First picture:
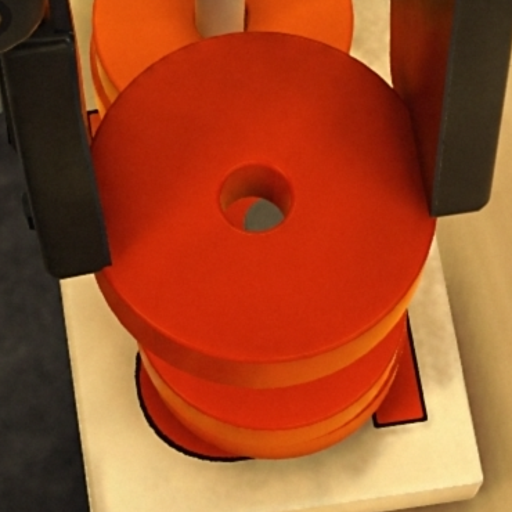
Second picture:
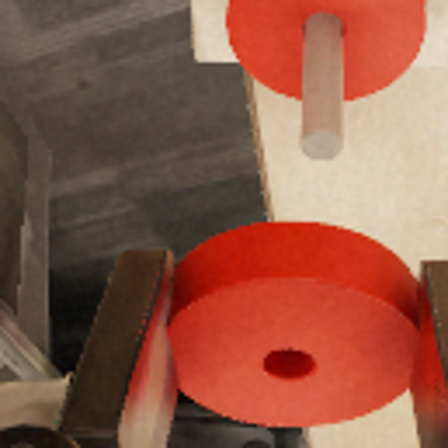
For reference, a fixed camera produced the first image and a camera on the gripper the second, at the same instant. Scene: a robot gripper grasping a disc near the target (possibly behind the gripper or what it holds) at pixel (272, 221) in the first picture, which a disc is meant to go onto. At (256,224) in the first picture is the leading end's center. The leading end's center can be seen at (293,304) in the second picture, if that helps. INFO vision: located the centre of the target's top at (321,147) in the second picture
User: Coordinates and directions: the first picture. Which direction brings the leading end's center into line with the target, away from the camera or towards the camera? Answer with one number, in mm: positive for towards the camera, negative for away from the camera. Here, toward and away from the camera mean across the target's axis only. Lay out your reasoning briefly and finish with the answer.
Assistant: The first picture: leading end at (256,224), target at (272,221)
The second picture: leading end at (293,304), target at (321,147)
Let g be the gap along the axis, d the offset away from the first picture's camera, and s the offset to the right in the first picture
s ≈ -1.7 mm
In the first picture it looks -0.5 mm out along the axis: 0.33 g + 0.95 d + 0.01 s = -0.5
In the second picture it looks 22.8 mm out along the axis: 0.69 g - 0.7 d + 0.19 s = 22.8
Solving: g = 24.4 mm, d = -9.0 mm
So: -9.0

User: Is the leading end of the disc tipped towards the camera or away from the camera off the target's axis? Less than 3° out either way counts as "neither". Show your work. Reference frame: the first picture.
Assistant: If it were straight, the disc would be seen about 19° from end-on
It's seen about 20° from end-on
Its back end leans 20 - 19 = 1° away from the camera, so its leading end points towards the camera
So: neither
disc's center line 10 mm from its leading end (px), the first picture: (260,191)
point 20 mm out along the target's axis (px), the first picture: (277,163)
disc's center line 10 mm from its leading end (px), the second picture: (292,361)
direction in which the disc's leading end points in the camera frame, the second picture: [-0.02, -0.67, 0.75]
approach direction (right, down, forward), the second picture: [-0.01, -0.68, 0.73]
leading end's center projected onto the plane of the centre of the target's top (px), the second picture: (297,183)
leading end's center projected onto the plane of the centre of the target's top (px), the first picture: (251,291)

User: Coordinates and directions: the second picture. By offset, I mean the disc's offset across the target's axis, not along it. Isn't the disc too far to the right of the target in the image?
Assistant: No

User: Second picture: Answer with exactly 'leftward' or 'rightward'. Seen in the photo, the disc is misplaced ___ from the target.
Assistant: leftward
